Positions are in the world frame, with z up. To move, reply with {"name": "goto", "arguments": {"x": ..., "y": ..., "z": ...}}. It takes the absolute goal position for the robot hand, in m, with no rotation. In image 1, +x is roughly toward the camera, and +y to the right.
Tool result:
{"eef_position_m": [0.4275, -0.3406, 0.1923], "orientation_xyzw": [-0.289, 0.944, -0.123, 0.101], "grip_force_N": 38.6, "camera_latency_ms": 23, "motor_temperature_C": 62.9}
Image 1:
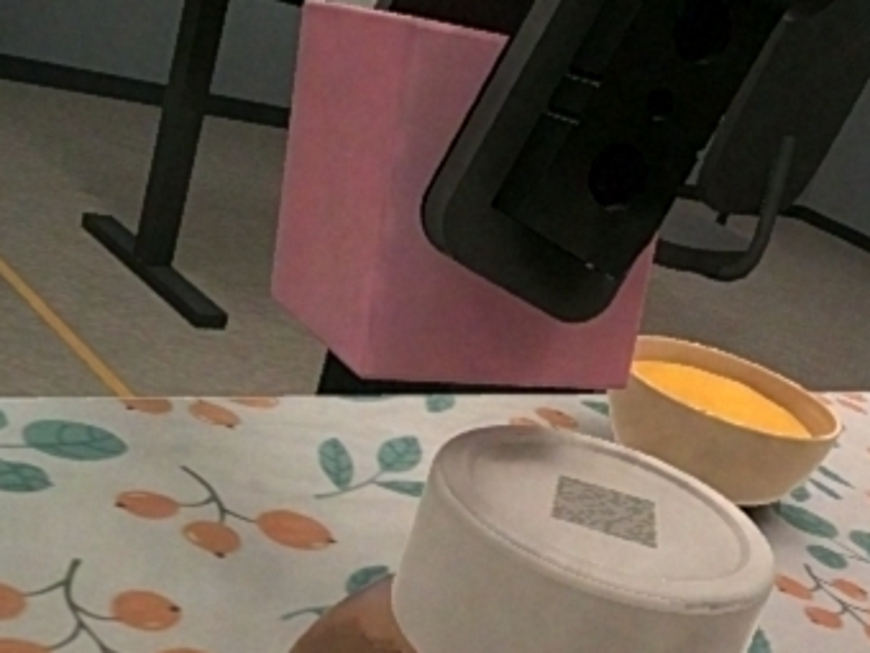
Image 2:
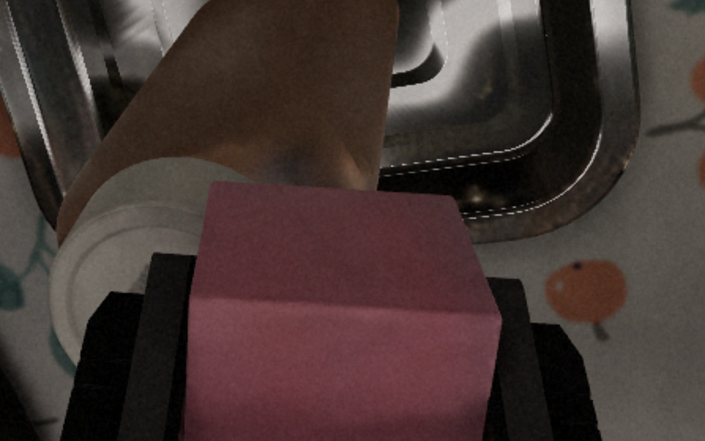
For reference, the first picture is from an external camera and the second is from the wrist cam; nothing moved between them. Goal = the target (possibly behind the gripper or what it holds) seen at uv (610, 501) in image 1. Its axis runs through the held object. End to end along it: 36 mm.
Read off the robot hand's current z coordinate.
0.1923 m

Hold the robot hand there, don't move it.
{"name": "goto", "arguments": {"x": 0.4275, "y": -0.3406, "z": 0.1923}}

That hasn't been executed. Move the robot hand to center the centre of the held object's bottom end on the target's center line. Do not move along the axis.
{"name": "goto", "arguments": {"x": 0.4408, "y": -0.3149, "z": 0.1923}}
